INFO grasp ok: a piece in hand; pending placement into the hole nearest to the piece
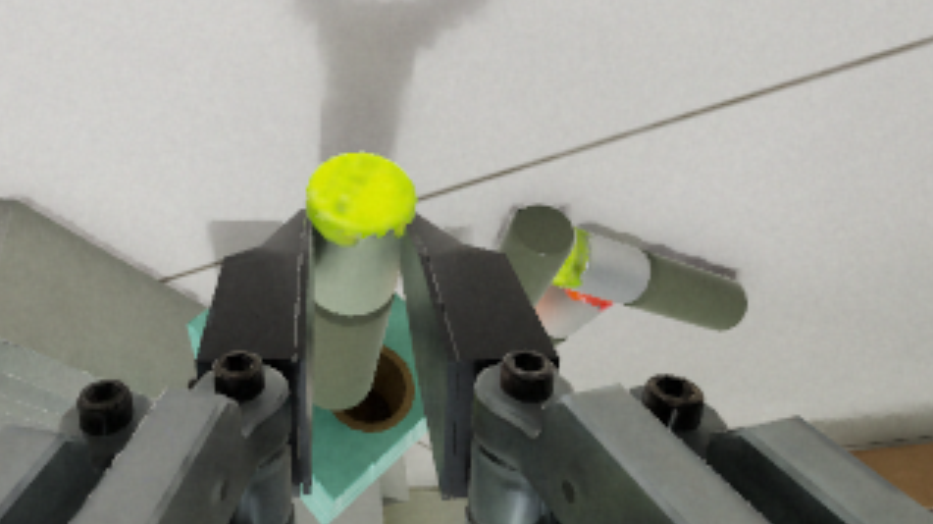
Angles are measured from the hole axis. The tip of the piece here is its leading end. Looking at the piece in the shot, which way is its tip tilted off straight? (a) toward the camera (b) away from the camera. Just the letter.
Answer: a
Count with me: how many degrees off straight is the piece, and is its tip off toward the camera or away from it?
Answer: 4.0 degrees, toward the camera.
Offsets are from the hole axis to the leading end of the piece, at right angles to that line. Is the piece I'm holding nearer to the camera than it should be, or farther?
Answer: It's nearer than it should be.
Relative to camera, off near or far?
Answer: Near
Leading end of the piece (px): [334, 376]
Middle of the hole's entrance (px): [368, 385]
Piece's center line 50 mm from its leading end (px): [349, 275]
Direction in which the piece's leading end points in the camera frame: [-0.04, 0.61, 0.79]
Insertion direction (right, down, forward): [-0.05, 0.55, 0.84]
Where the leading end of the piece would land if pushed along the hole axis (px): [331, 389]
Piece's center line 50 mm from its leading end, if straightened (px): [352, 291]
